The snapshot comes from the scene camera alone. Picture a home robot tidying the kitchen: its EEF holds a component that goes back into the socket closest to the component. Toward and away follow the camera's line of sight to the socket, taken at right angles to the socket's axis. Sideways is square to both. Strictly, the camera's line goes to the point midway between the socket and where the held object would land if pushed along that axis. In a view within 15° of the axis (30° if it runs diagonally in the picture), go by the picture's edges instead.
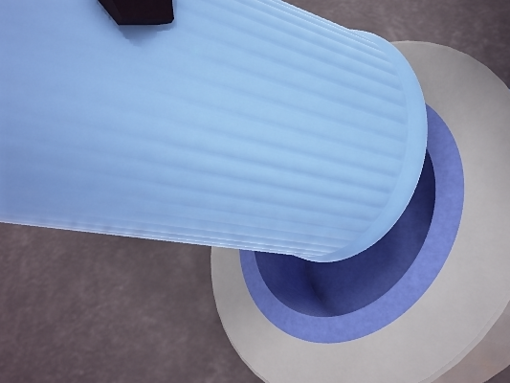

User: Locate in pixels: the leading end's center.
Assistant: (323, 149)
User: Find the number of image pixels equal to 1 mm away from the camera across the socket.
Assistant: 2.0
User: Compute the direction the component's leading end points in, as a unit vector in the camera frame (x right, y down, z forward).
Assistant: [0.68, 0.02, 0.73]
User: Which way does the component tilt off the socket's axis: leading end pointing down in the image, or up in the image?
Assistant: up
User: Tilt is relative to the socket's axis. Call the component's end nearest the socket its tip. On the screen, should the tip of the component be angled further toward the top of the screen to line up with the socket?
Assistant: No
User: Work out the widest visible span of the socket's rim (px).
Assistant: 219
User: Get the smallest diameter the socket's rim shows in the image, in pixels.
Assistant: 168
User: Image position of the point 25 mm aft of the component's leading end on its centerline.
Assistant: (271, 136)
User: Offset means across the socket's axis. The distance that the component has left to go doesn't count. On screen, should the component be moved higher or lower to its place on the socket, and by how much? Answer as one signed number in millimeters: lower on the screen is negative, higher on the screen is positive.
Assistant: -17 mm
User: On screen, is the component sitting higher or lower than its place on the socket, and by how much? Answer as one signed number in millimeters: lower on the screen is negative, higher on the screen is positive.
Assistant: +17 mm
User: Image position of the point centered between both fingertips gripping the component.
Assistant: (91, 121)
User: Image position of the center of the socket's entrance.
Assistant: (329, 207)
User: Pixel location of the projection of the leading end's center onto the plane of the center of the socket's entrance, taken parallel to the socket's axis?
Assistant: (345, 165)
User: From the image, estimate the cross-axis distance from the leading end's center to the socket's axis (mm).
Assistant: 17
